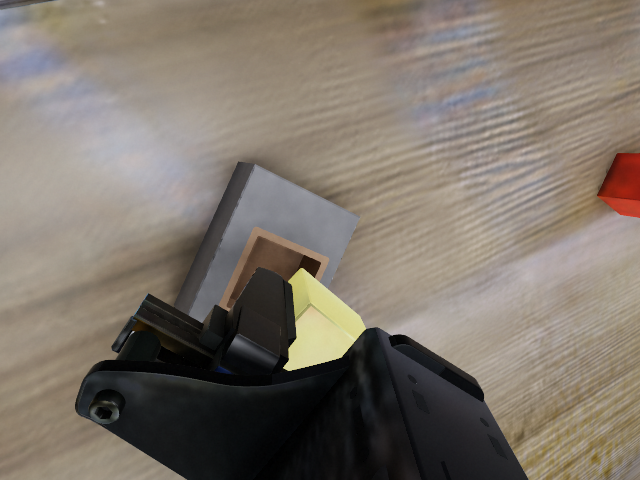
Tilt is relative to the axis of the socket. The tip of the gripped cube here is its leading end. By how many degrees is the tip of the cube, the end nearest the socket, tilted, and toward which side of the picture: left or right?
17° to the right

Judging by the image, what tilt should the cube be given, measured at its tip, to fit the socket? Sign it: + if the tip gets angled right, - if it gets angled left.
-17°

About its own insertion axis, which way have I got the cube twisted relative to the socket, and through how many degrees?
Clockwise, through 15 degrees.

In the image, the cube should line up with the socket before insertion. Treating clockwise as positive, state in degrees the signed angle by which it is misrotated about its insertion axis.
+15°

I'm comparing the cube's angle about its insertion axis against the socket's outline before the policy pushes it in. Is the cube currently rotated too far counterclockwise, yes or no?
No.

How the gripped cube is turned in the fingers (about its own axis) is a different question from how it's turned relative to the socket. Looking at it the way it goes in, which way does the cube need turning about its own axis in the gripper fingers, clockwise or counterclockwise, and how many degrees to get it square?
8° counterclockwise

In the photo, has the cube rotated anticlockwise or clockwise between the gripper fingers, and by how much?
It has rotated 8° clockwise between the fingers.

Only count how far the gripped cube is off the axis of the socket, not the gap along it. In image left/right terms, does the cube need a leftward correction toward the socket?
Yes

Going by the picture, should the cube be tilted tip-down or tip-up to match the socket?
tip-down

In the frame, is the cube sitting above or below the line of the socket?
Below

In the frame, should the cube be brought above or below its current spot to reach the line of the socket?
Above

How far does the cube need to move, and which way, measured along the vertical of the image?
6.1 mm toward the top
